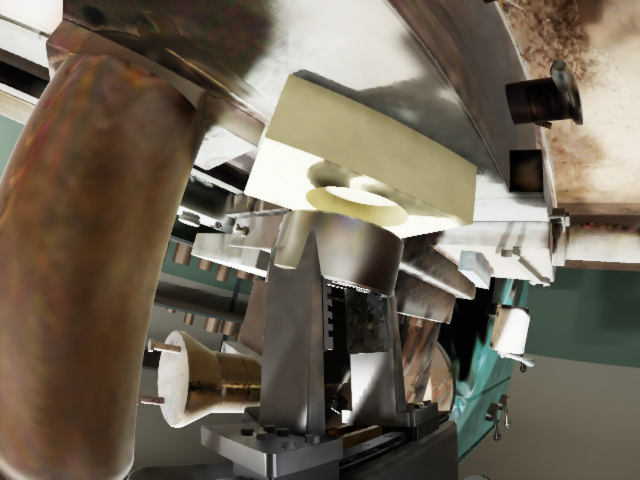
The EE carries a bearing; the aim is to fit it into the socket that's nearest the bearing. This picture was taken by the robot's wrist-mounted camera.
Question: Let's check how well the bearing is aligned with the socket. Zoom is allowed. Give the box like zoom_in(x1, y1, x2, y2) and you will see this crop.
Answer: zoom_in(210, 50, 520, 360)
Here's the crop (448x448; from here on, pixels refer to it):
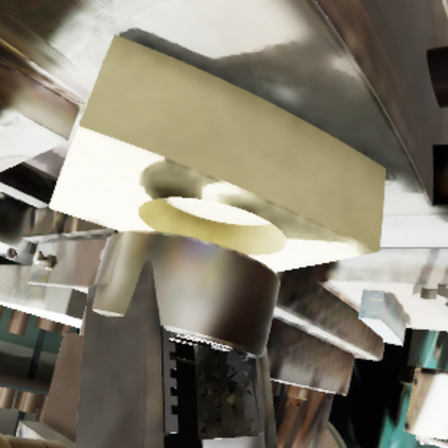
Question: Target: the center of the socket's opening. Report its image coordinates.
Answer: [211, 230]
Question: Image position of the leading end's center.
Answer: [193, 261]
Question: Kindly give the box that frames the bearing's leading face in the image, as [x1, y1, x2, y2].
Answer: [108, 228, 280, 287]
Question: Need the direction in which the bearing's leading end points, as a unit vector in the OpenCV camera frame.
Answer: [0.25, -0.95, 0.18]
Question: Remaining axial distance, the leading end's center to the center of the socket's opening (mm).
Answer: 19.4 mm
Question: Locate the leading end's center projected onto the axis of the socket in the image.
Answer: [199, 282]
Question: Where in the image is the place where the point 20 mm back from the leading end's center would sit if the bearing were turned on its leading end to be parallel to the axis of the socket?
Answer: [177, 330]
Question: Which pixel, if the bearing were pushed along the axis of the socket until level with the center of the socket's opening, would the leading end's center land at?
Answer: [208, 199]
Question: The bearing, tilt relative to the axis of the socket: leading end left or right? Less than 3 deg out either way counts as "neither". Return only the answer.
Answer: neither
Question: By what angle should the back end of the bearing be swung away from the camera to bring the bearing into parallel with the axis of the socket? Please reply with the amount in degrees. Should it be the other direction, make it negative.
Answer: -1
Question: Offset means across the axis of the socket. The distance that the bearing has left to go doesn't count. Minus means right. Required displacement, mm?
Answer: -3.3 mm
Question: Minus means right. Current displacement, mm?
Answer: 3.3 mm
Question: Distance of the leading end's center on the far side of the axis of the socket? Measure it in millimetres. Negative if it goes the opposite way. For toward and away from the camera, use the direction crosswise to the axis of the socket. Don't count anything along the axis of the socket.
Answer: -28.1
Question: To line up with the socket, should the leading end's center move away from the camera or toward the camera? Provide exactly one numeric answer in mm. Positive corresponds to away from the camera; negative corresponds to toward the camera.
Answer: 28.1
